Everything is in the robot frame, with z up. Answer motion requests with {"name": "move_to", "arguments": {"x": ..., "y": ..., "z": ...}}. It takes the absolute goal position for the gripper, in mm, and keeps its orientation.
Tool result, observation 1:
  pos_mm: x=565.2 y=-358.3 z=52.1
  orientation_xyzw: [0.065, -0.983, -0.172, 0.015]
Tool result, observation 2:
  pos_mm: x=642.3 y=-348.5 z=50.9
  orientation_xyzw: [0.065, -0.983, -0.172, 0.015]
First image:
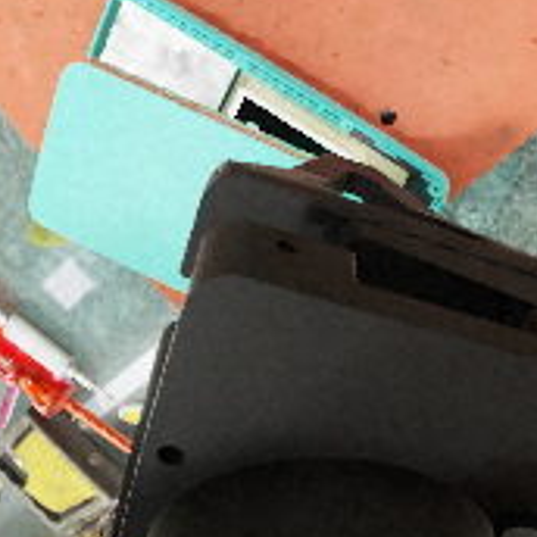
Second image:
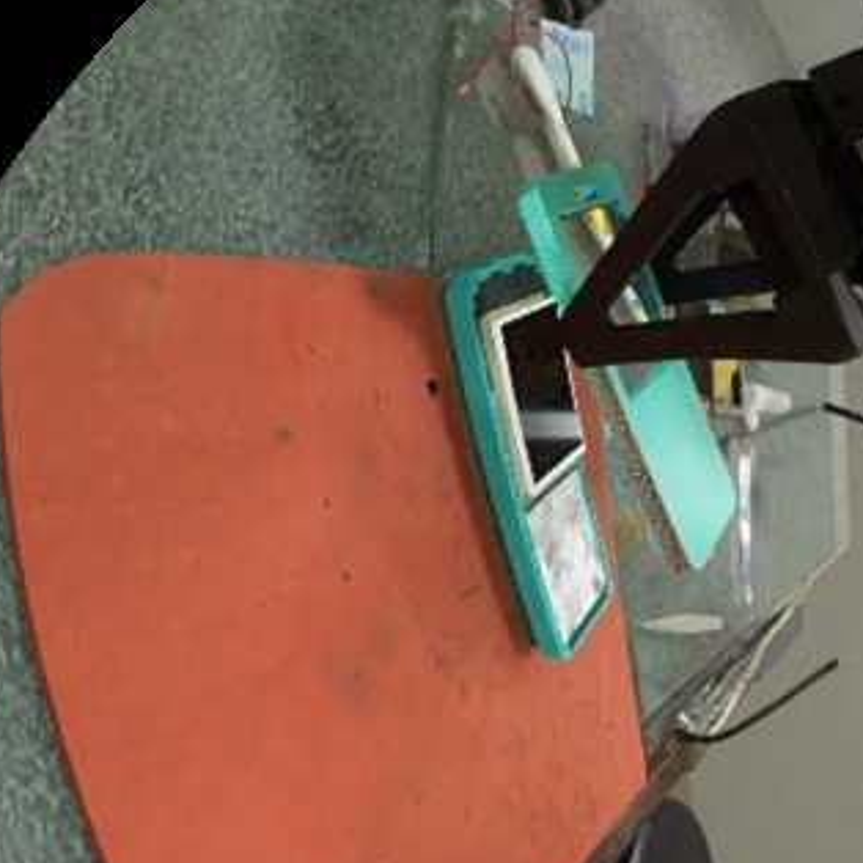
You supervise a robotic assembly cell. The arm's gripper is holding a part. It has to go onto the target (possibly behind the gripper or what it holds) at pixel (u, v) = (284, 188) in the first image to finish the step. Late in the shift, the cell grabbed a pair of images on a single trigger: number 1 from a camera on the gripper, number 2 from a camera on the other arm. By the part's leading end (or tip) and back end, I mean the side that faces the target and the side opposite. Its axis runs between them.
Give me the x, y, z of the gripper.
x=642.3 y=-348.5 z=50.9
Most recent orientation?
[0.065, -0.983, -0.172, 0.015]
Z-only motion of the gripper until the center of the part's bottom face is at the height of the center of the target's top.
{"name": "move_to", "arguments": {"x": 642.3, "y": -348.5, "z": 24.0}}
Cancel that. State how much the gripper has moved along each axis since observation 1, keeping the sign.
x=77.1 y=9.8 z=-1.2
